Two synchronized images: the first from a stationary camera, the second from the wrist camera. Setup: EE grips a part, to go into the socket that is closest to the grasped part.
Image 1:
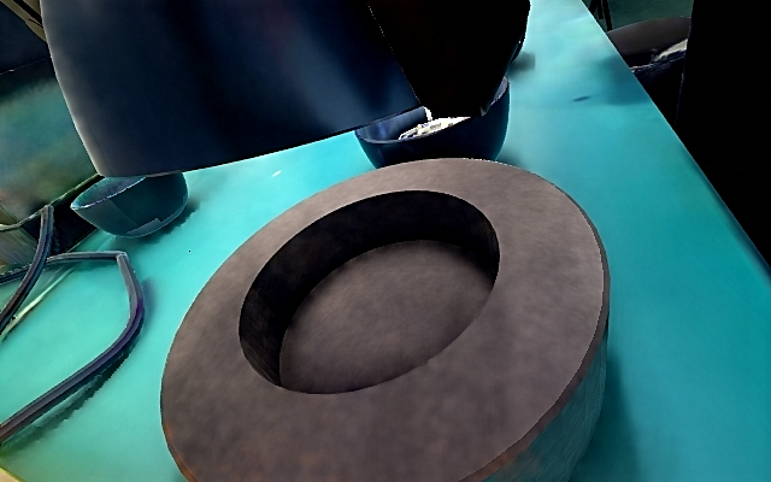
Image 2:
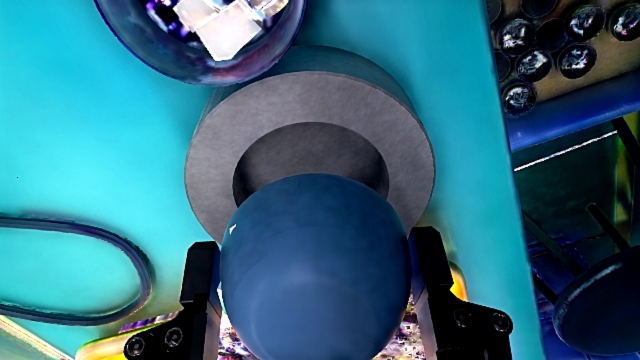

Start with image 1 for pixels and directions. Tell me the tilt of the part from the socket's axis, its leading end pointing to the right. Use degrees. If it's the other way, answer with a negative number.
-9
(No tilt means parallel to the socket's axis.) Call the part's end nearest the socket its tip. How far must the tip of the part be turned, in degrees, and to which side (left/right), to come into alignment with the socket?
9 degrees, right
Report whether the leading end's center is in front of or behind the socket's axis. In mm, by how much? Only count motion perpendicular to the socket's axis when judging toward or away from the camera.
Behind, 0.6 mm
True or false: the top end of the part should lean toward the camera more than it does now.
True
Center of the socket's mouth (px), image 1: (361, 266)
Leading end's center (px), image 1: (292, 116)
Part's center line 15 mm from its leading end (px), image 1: (262, 22)
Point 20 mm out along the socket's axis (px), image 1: (327, 198)
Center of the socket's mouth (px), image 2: (311, 191)
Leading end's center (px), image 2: (315, 256)
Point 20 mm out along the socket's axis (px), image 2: (313, 224)
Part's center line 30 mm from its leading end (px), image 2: (317, 322)
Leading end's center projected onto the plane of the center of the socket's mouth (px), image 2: (311, 188)
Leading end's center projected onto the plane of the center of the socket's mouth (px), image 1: (365, 263)
